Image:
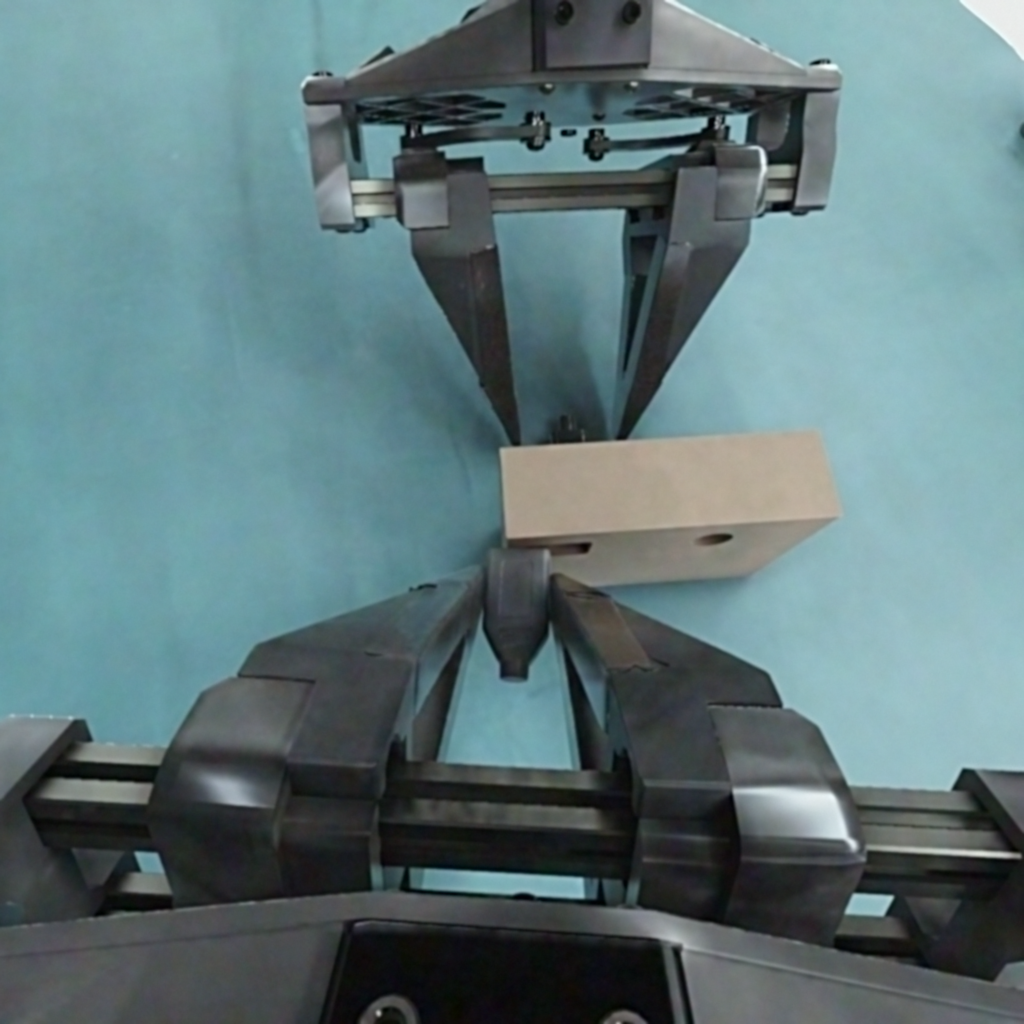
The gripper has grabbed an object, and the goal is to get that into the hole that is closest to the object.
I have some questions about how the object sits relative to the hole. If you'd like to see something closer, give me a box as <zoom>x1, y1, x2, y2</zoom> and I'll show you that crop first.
<zoom>420, 490, 660, 730</zoom>
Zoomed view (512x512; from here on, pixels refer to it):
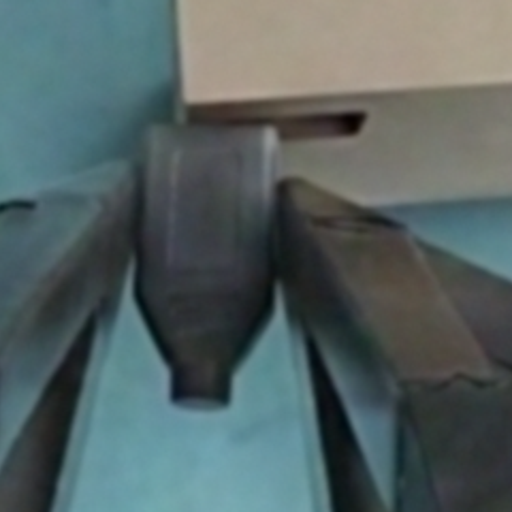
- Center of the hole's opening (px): x=293, y=128
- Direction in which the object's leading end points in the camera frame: [0.05, -0.89, 0.46]
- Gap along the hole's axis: 1.3 mm
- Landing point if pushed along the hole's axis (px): x=211, y=126
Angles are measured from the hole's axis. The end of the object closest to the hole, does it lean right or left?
It leans right.
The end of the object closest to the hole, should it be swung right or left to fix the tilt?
It should be swung left.
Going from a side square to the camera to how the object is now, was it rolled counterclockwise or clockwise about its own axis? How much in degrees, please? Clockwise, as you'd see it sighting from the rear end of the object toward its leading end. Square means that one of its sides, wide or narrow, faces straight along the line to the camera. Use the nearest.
6° counterclockwise
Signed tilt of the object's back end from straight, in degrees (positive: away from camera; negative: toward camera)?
-7°
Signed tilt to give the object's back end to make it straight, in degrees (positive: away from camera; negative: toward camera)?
+7°
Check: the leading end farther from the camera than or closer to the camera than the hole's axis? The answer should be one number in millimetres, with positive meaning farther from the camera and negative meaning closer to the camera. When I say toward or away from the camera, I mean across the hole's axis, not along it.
-4.4
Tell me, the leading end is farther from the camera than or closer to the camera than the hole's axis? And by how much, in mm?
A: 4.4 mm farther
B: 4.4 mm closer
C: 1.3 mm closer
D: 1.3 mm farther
B
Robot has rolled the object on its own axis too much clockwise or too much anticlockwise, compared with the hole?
anticlockwise
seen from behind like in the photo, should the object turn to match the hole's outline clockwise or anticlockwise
clockwise
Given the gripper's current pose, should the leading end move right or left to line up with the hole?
Right
